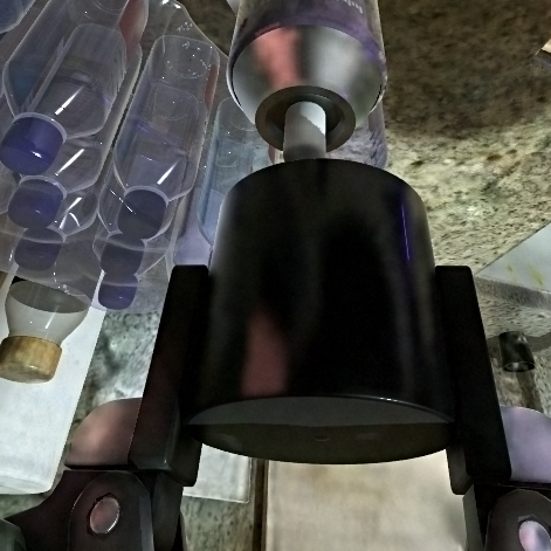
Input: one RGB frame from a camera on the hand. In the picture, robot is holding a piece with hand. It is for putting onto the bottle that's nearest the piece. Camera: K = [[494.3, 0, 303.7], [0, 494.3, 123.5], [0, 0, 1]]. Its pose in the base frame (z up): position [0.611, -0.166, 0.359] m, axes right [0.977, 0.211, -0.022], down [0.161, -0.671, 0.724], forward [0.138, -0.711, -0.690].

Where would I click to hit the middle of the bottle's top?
x=304, y=159

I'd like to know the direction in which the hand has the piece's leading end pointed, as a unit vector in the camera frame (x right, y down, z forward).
[0.03, -0.72, 0.70]

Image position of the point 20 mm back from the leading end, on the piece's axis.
x=321, y=300

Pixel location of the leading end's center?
x=322, y=224

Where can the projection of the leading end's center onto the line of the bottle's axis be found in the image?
x=302, y=220

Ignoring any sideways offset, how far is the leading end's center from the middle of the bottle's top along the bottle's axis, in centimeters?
1.97 cm

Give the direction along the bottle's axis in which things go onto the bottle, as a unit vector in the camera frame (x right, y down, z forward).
[0.02, -0.72, 0.69]

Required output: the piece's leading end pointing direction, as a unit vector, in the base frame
[0.01, -0.01, -1.00]

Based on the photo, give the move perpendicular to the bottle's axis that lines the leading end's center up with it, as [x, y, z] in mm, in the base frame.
[-5.1, 0.4, 0.0]

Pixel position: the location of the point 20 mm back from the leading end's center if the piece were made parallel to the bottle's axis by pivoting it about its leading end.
x=322, y=301

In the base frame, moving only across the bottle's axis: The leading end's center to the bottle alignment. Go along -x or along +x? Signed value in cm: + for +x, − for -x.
-0.51

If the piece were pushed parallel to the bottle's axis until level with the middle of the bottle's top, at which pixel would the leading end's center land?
x=321, y=163

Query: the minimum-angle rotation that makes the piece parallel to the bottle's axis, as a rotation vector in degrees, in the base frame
[0, 1, 0]

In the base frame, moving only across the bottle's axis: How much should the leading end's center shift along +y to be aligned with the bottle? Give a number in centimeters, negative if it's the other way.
0.04
